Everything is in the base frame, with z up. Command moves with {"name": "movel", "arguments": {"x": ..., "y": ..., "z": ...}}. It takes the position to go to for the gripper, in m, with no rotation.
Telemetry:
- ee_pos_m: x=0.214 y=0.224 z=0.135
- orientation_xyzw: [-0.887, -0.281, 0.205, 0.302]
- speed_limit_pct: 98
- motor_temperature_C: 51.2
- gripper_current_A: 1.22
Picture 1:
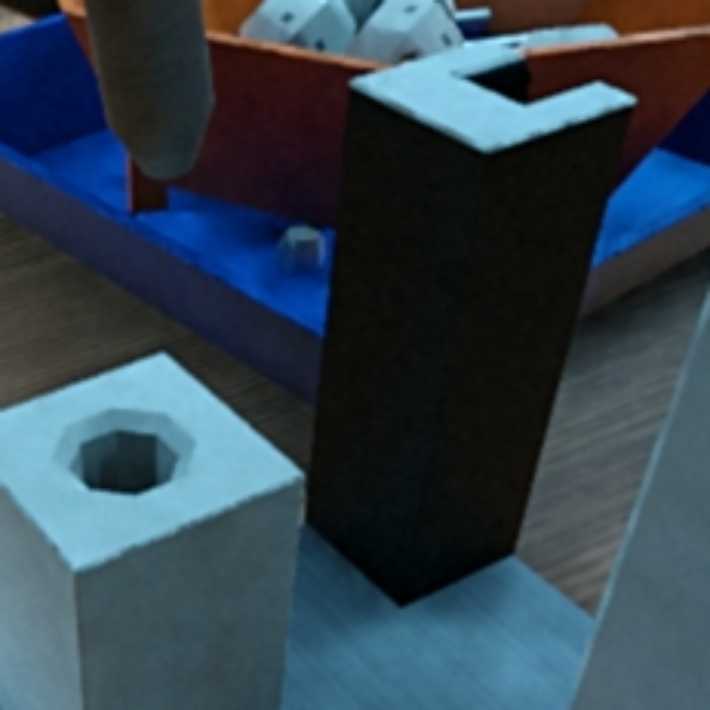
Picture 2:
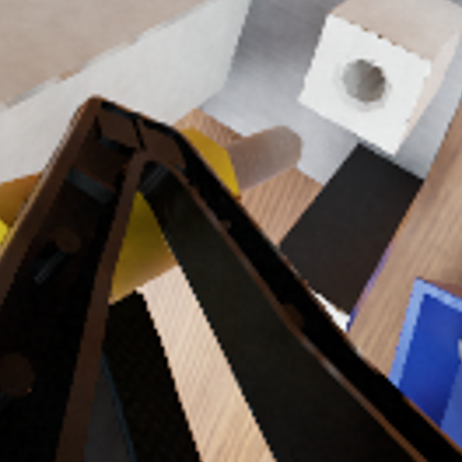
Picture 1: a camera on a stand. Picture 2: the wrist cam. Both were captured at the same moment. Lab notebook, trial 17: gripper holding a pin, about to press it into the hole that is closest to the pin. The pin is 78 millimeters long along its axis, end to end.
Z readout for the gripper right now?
0.135 m
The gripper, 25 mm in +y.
{"name": "movel", "arguments": {"x": 0.214, "y": 0.249, "z": 0.135}}
